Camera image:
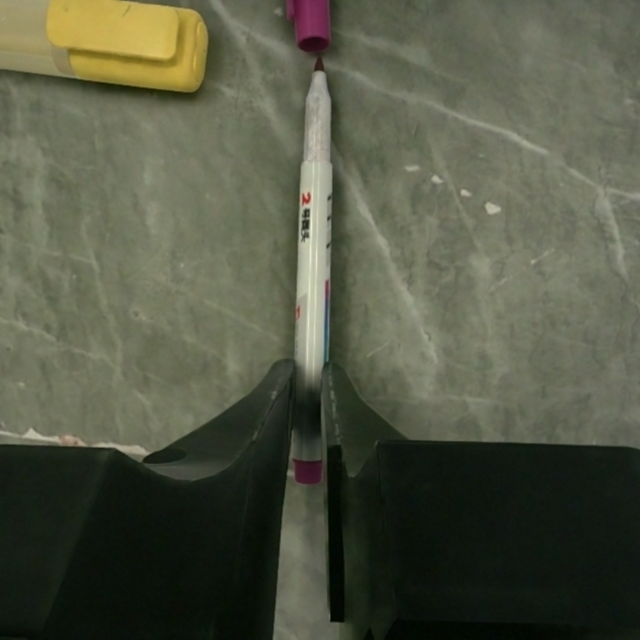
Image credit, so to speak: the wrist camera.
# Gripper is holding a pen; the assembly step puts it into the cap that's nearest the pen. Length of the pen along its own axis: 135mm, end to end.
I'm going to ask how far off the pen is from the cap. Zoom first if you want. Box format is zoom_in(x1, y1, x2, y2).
zoom_in(260, 0, 400, 140)
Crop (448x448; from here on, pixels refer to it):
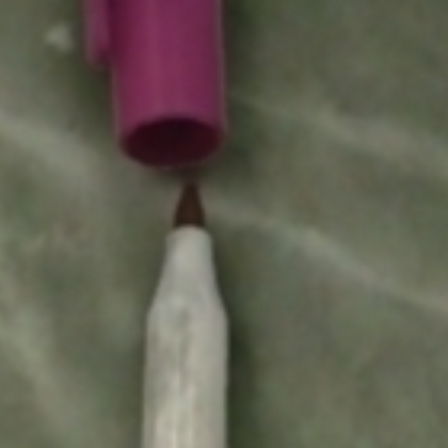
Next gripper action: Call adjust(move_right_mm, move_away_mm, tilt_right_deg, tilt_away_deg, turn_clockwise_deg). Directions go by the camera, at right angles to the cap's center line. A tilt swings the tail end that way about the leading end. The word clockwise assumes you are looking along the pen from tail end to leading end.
adjust(-1.6, -1.7, 5, 7, 0)
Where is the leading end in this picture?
(190, 184)
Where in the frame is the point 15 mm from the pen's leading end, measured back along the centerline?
(186, 330)
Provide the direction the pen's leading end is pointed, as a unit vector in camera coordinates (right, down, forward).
[0.03, -1.00, 0.03]
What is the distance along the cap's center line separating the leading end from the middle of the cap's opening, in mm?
3 mm
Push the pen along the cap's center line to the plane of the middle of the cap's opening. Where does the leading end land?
(188, 149)
